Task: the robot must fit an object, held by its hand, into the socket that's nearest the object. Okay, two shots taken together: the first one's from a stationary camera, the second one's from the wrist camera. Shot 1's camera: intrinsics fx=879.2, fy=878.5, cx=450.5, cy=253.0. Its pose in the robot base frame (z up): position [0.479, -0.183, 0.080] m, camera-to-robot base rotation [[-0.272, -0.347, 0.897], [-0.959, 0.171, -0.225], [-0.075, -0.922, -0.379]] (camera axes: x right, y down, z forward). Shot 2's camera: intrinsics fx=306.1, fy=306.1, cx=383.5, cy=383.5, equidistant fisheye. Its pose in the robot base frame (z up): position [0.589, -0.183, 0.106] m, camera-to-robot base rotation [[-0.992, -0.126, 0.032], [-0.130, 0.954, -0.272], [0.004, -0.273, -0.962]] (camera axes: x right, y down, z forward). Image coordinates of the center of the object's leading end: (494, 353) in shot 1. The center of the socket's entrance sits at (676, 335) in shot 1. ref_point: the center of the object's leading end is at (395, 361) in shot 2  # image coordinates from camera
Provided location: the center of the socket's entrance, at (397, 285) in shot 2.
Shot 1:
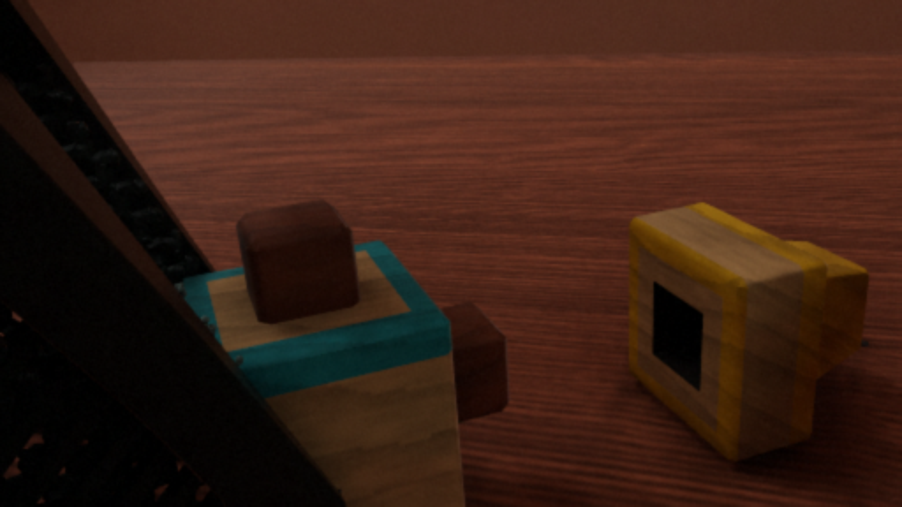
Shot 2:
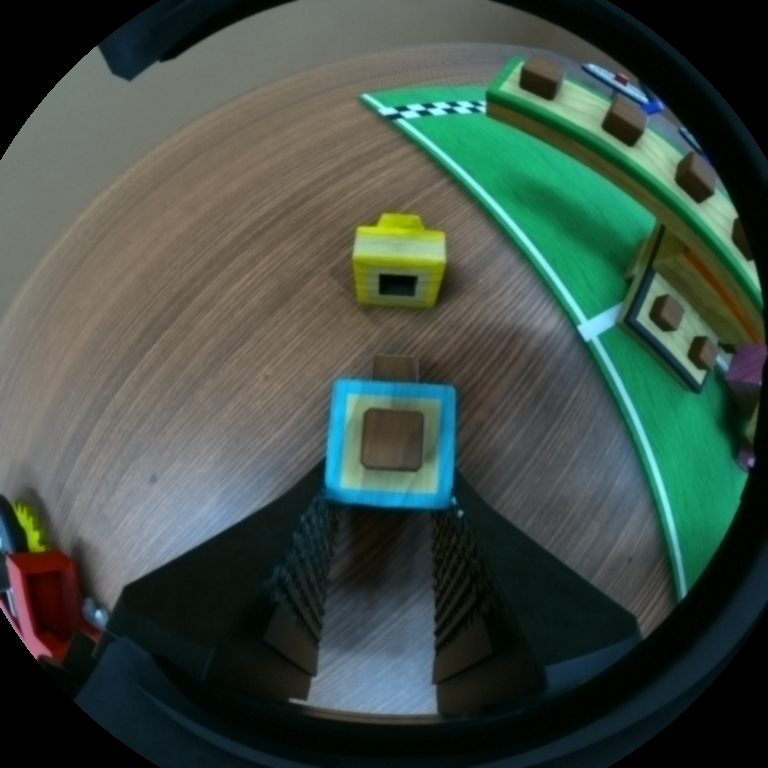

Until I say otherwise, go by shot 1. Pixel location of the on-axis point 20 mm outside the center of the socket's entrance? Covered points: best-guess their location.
(565, 363)
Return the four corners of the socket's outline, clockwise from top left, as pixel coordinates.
(653, 280), (703, 313), (700, 393), (652, 354)
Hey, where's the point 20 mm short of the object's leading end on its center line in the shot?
(365, 384)
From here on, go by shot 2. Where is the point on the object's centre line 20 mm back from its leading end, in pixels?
(391, 424)
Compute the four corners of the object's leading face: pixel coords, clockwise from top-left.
(373, 352), (419, 354), (414, 369), (374, 367)
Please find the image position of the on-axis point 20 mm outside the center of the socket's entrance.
(395, 333)
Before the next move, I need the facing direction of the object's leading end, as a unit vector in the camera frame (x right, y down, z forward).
[0.06, -0.96, 0.28]
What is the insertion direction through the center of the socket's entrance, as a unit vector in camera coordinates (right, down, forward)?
[0.06, -0.96, 0.27]
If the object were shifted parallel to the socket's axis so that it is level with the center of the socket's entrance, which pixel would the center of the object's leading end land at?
(399, 278)
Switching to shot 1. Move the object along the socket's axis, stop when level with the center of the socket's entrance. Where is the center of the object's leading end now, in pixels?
(678, 308)
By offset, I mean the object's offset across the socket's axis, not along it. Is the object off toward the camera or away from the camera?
toward the camera
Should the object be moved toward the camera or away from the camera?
away from the camera
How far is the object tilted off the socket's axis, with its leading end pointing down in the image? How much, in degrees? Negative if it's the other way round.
0
